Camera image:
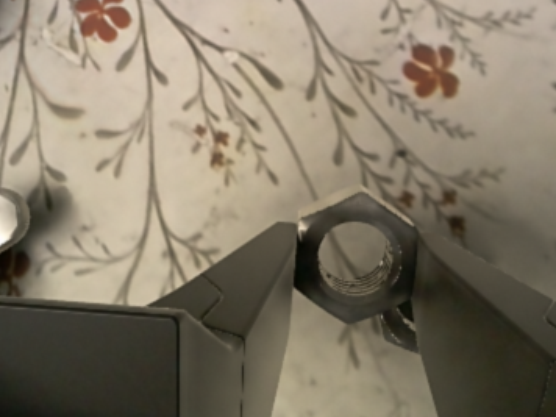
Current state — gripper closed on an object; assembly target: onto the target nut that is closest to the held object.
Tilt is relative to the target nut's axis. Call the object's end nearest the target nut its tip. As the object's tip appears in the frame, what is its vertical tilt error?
Tip tilted up
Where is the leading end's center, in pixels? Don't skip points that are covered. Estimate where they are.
(350,243)
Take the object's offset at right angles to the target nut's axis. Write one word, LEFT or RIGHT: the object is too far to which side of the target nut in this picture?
LEFT
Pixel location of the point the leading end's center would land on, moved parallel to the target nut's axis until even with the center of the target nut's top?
(351,240)
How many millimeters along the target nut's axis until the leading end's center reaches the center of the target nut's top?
Can't tell exactly when looking along the axis: about 5 to 20 mm. A look from the side would settle it.
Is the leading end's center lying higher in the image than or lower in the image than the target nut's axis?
higher
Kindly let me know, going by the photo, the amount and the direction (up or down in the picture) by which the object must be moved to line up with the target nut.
Down, 14 mm
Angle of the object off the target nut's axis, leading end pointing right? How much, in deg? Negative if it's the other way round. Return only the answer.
-6
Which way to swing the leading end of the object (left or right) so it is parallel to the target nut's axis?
right
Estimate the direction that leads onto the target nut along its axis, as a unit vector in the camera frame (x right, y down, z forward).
[0.13, 0.10, 0.99]
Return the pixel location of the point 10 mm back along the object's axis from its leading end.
(355,257)
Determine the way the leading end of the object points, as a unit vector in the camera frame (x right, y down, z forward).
[0.02, -0.10, 0.99]
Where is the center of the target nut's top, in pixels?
(429,302)
